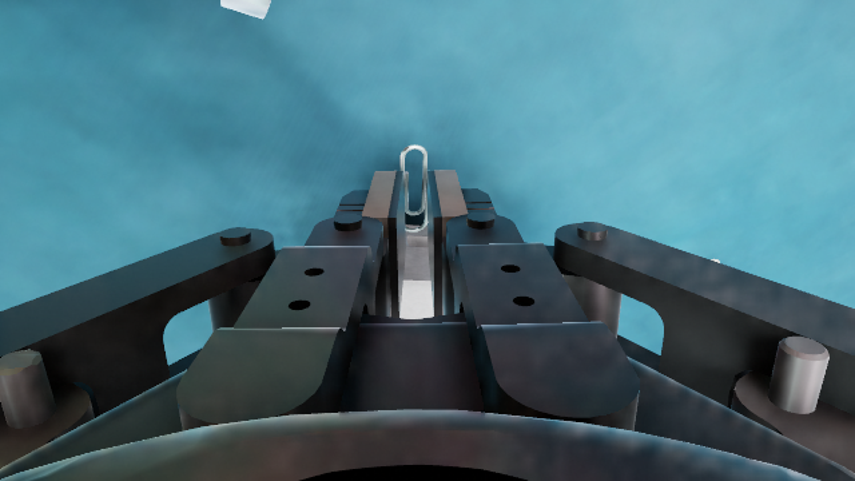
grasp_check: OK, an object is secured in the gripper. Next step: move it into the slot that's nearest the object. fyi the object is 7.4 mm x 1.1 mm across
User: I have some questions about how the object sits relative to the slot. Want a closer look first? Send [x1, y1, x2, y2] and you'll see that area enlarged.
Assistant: [350, 110, 500, 260]
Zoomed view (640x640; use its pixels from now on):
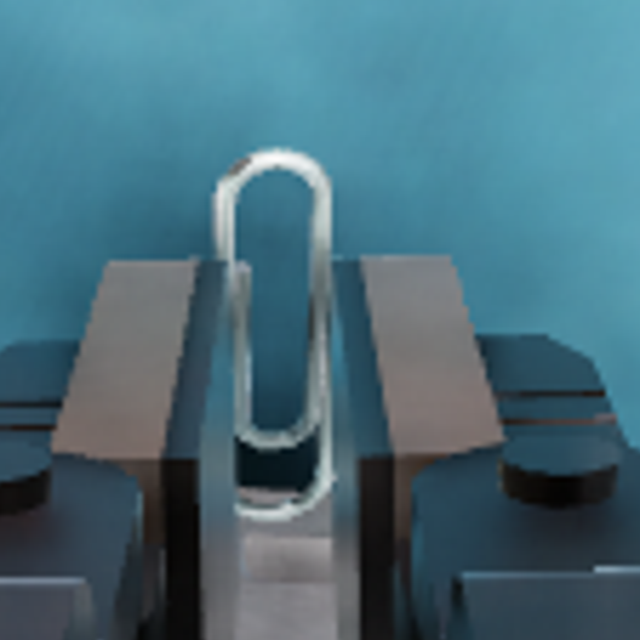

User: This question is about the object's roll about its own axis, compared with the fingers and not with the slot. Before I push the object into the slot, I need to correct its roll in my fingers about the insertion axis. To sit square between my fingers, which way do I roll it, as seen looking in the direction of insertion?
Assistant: Clockwise

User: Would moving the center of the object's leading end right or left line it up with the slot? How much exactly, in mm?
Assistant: Right, 3.7 mm

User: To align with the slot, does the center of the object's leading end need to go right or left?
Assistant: Right

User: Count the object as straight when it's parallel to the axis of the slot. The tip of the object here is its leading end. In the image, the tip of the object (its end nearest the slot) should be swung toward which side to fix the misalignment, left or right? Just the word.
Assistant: left

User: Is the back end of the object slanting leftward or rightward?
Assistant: It slants leftward.
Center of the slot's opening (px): (319, 559)
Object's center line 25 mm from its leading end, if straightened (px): (375, 242)
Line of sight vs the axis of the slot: 39 deg
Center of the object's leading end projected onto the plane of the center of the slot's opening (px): (261, 546)

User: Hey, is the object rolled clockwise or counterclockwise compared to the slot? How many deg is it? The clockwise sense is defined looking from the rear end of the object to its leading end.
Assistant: 0 deg
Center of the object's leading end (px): (272, 517)

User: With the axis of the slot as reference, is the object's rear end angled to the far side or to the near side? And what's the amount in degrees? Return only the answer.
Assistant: Far side, 4 deg

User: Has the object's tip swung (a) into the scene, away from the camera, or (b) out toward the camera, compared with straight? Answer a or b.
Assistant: b

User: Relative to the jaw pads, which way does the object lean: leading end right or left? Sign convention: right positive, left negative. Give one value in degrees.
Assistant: -3
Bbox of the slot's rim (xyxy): [242, 535, 396, 584]
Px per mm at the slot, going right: 16.0
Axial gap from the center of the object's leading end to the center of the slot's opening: 3.0 mm
